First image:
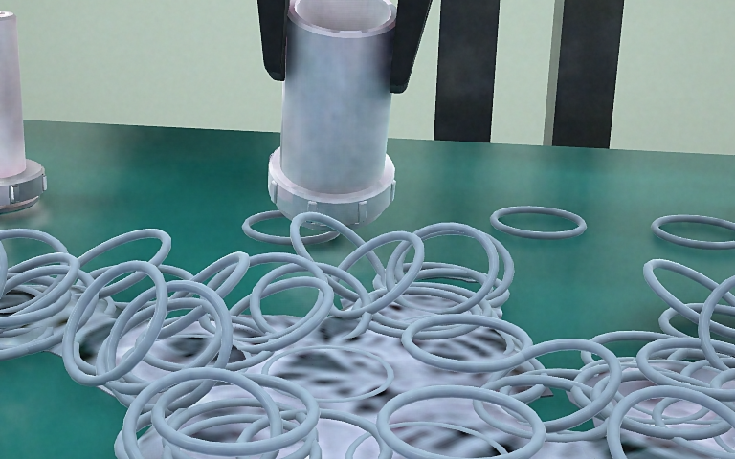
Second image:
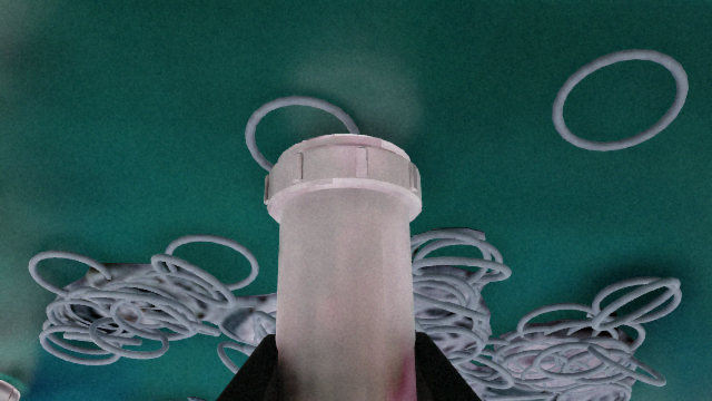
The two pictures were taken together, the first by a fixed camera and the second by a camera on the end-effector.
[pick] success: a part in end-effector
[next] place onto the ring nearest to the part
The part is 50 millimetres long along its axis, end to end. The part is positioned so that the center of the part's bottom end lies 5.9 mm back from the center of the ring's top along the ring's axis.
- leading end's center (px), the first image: (329, 201)
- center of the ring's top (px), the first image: (292, 223)
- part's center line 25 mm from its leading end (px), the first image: (335, 111)
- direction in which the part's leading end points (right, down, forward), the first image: [-0.08, 0.80, 0.59]
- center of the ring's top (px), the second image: (302, 144)
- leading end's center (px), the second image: (344, 164)
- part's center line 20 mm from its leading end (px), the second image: (345, 260)
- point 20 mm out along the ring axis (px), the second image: (292, 219)
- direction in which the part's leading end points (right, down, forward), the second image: [-0.01, -0.92, 0.38]
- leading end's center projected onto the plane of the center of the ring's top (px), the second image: (345, 143)
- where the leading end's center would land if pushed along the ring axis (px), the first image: (329, 224)

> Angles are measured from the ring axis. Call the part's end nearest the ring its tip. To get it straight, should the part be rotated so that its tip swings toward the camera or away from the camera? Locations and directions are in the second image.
Away from the camera

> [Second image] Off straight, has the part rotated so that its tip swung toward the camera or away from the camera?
Toward the camera

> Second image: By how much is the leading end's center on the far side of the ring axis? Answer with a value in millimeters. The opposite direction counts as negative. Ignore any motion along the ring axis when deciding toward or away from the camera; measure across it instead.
-2

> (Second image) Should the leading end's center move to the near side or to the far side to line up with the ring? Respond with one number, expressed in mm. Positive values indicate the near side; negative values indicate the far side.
-2

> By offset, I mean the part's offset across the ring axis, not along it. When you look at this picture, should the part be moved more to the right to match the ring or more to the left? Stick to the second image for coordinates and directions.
left

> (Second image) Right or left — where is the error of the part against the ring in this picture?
Right

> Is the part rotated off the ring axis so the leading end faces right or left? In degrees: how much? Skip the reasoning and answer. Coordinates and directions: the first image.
1.8° left

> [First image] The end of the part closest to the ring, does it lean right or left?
It leans left.
